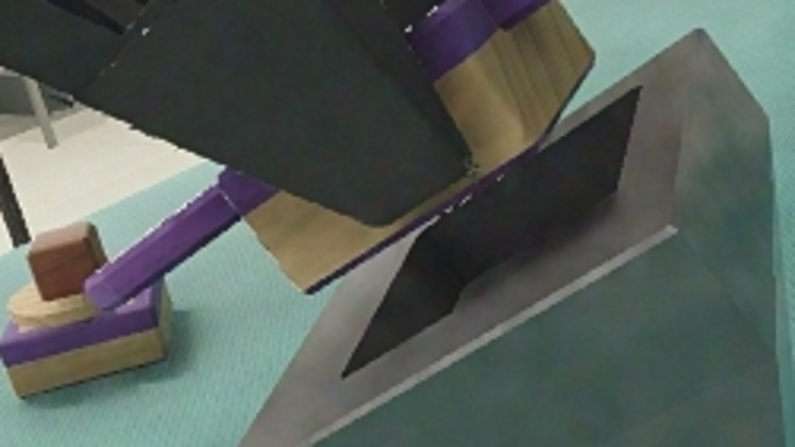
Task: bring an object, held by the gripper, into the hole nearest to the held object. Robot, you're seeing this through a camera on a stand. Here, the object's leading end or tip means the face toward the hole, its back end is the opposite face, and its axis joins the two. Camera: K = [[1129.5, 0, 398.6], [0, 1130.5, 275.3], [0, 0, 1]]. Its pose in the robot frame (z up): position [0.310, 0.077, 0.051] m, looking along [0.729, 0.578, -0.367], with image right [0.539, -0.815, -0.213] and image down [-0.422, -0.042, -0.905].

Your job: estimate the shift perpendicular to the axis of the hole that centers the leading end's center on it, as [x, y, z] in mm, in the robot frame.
[-0.4, -0.1, -0.1]
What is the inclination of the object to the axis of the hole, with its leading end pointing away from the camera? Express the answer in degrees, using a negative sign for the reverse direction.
-4
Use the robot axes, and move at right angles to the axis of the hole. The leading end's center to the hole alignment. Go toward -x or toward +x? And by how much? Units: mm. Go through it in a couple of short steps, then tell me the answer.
Move to the right ≈ -0.2 mm, along [0.61, -0.65, 0.45]
Move further from the camera ≈ -0.4 mm, along [0.77, 0.63, -0.13]
x: -0.2 × 0.61 + -0.4 × 0.77 = -0.4 mm
So: -x, 0.4 mm
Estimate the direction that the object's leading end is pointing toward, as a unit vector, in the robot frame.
[0.11, -0.42, -0.90]
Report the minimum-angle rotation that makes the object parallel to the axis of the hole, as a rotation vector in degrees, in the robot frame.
[0, -4, 2]
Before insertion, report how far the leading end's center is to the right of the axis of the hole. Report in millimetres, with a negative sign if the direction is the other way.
0.2
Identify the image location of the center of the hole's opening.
(496, 225)
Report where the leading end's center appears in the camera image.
(458, 176)
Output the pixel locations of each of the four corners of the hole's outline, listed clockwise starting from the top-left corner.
(418, 232), (642, 81), (610, 215), (335, 383)
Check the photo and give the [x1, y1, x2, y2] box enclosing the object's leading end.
[300, 58, 603, 304]
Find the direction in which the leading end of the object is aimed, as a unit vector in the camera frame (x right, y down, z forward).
[0.60, 0.78, 0.17]
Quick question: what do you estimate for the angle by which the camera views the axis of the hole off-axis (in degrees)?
76°
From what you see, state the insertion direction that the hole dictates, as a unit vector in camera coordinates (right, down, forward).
[0.64, 0.74, 0.23]
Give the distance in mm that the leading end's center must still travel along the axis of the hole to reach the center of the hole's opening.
6.9 mm
